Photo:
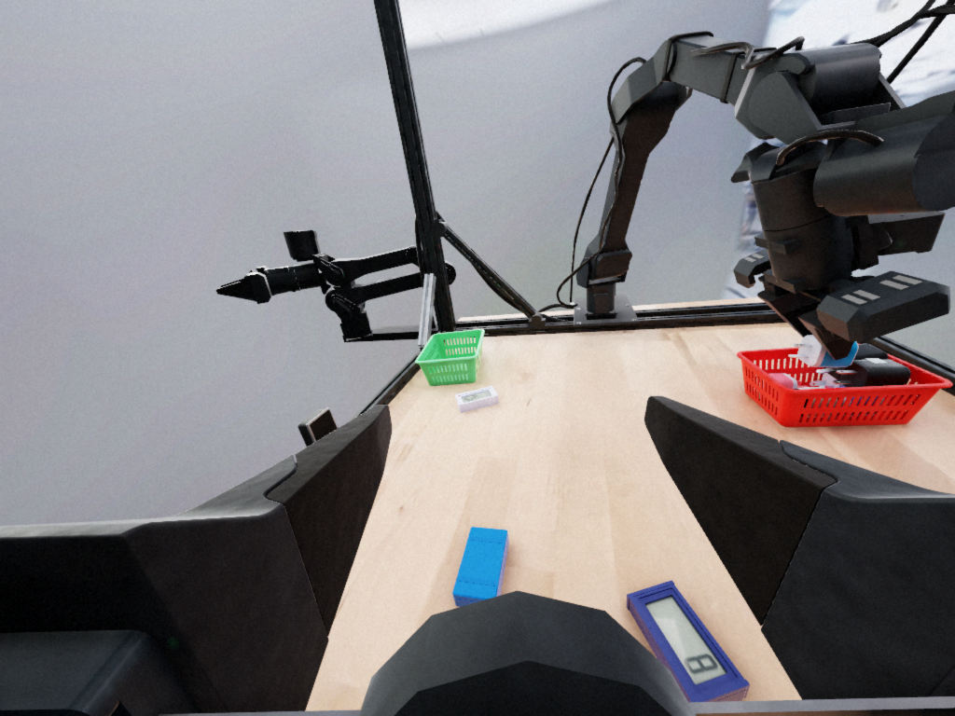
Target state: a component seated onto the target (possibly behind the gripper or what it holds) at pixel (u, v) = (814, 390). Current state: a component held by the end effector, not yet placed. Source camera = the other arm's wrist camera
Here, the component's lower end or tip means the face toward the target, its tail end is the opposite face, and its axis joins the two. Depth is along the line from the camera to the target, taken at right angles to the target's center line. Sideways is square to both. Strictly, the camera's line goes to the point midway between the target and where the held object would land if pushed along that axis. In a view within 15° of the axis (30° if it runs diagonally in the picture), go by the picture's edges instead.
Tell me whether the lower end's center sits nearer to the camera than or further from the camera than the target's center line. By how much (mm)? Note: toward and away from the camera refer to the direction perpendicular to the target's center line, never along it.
Can't tell exactly from this view: probably between 5.0 mm nearer and 6.0 mm further. I'd look again from closer, or from another side.
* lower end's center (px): (821, 364)
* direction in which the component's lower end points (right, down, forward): [0.10, 0.90, 0.42]
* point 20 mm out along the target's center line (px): (818, 375)
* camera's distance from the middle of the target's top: 54.5 cm
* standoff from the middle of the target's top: 33.4 mm
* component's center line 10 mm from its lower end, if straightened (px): (824, 355)
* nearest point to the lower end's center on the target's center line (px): (821, 364)
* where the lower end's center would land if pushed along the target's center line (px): (814, 390)
